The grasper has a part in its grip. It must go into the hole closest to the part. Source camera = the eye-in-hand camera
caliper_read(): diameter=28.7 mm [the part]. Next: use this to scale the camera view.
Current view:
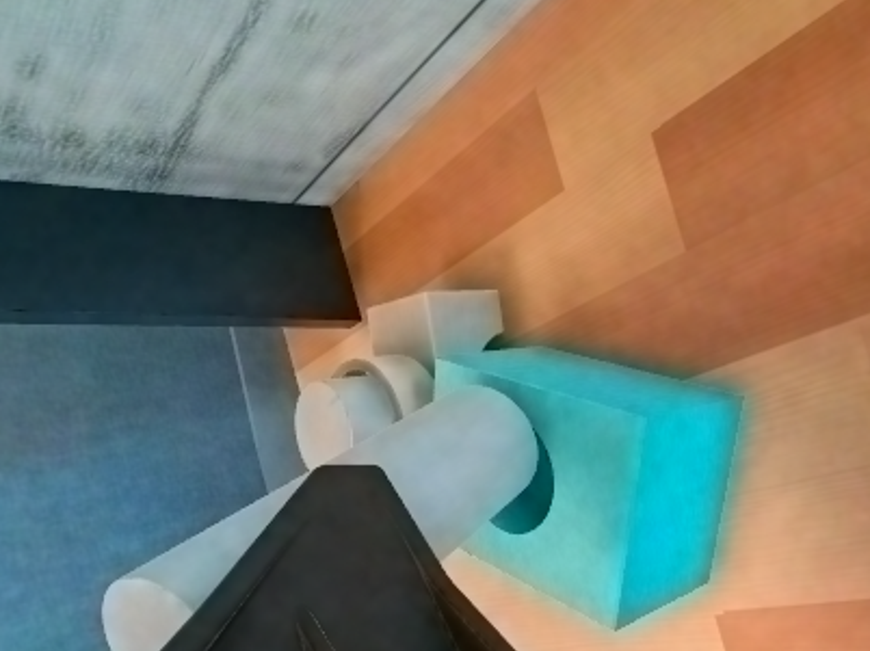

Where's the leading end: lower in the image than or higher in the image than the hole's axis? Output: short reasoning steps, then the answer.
Leading end at [484, 443], hole at [508, 474]
Gap along the axis ≈ 5.1 mm
Pushed straight in, it lands at [499, 440]
Its miss has a component of 35.4 px toward the top of the picture
Scale that way ≈ 4.17 px/mm
Offset = 35.4 / 4.17 = 8.5 mm
=> Higher
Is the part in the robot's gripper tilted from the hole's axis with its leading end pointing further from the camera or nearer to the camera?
Further
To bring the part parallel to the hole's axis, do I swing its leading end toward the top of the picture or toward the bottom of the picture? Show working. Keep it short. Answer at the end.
Leading end at [484, 443]
20 mm back along its center line: [437, 476]
If it were straight, that would be at [417, 457]
The difference has a component of 23.6 px toward the bottom of the picture
At about 4.63 px/mm, that's 23.6 / 4.63 = 5.1 mm
Its back end leans asin(5.1 / 20) = 15° that way, so its leading end points toward the top of the picture
=> Down
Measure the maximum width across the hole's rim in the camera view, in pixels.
123
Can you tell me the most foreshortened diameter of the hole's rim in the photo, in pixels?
84
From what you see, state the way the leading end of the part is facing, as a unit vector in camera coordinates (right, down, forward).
[0.48, -0.38, 0.79]
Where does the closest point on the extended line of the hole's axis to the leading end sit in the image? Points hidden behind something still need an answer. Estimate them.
[492, 478]
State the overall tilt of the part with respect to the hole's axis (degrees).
19
